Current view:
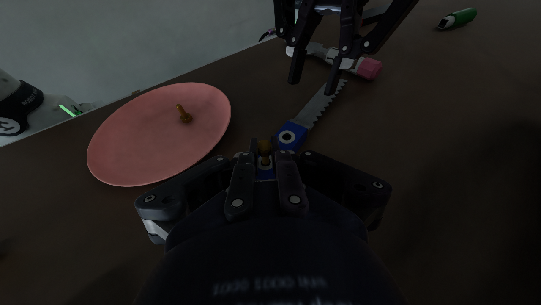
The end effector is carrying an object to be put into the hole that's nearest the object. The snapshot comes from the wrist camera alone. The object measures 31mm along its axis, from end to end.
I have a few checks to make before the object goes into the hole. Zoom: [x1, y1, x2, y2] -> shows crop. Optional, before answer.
[210, 100, 310, 200]
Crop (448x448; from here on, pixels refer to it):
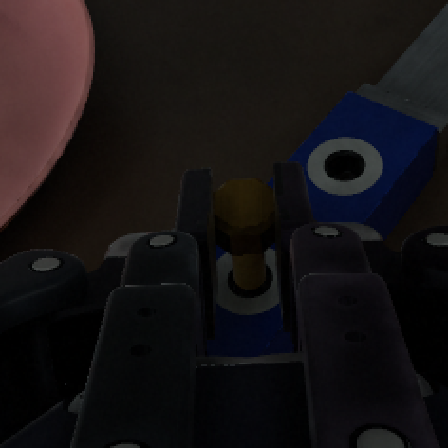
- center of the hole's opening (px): (249, 278)
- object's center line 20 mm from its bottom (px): (246, 231)
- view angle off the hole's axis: 33°
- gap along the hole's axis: 2.0 mm
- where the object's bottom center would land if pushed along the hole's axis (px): (251, 284)
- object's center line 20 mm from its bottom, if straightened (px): (239, 233)
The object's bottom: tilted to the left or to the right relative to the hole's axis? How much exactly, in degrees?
5° left
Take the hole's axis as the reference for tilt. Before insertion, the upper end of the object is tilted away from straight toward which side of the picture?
Right
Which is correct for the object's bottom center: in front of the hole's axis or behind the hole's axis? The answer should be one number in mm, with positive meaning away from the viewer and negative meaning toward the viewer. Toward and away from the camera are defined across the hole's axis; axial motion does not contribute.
-1.8
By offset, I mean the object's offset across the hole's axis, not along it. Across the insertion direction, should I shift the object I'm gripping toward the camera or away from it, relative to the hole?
I should shift it away from the camera.
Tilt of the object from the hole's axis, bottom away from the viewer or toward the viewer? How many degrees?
0°
